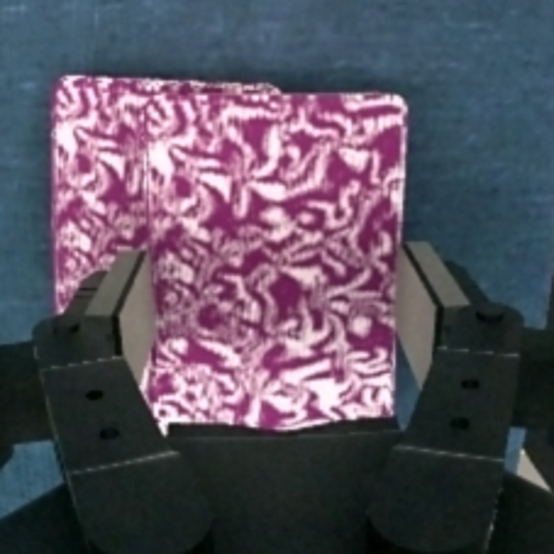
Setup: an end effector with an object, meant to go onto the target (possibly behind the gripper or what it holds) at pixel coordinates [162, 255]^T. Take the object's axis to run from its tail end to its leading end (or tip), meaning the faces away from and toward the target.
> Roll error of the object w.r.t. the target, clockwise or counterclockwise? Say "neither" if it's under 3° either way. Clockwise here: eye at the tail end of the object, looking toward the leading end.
Counterclockwise

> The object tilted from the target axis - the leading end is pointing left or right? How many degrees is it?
Left, 1.1°

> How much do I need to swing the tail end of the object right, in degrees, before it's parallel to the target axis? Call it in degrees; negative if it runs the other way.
-1.1

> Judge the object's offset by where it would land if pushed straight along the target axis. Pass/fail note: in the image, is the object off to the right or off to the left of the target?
Off to the right

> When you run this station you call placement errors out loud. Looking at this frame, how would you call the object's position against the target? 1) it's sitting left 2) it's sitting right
2

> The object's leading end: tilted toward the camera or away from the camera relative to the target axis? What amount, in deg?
Toward, 5.0°

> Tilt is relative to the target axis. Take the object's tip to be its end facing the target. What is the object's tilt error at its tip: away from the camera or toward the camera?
The tip is off by 5.0° toward the camera.

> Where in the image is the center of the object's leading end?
(274, 283)

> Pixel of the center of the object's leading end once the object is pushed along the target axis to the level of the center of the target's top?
(273, 266)

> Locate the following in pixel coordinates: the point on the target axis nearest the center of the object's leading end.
(155, 271)

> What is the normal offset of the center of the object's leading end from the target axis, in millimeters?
28.1 mm
